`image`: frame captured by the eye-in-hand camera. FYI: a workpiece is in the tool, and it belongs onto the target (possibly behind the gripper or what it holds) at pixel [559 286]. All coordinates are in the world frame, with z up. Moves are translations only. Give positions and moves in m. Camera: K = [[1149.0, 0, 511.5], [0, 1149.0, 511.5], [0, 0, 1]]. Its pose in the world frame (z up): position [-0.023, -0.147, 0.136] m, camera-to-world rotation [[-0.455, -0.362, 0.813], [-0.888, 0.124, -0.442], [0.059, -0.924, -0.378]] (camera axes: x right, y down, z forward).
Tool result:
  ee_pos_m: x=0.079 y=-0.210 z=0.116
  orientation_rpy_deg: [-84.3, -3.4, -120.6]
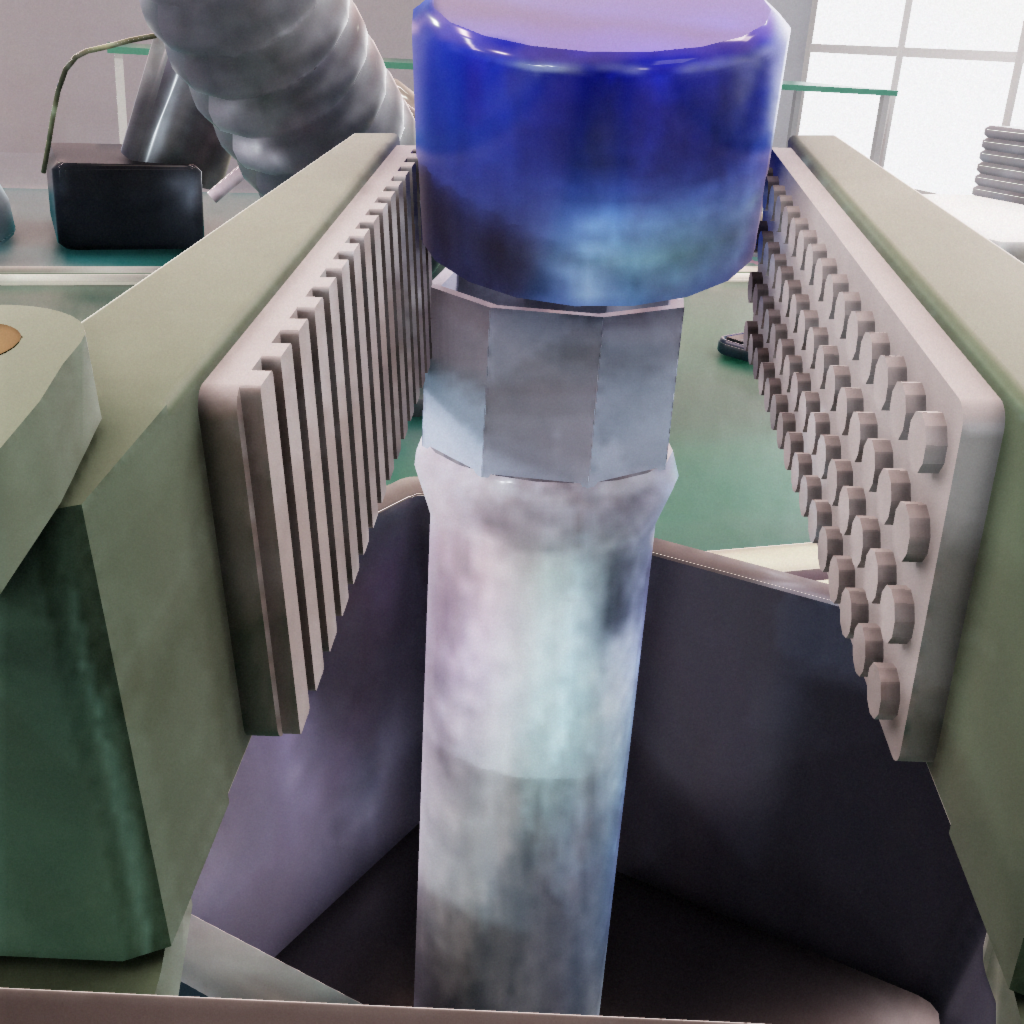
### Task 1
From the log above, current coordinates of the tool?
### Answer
x=0.079 y=-0.210 z=0.116
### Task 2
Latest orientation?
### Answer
[-84.3, -3.4, -120.6]
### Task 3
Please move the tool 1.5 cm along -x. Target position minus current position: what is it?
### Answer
x=-0.015 y=0.000 z=0.000
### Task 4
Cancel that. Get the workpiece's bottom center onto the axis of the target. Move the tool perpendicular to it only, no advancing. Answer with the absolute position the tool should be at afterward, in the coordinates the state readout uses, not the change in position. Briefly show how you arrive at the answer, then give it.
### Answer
Now at x=0.079 y=-0.210 z=0.116
Move by x=0.005 y=0.000 z=0.000
x: 0.079 + 0.005 = 0.084
y: -0.210 + 0.000 = -0.210
z: 0.116 + 0.000 = 0.116
Answer: x=0.084 y=-0.210 z=0.116
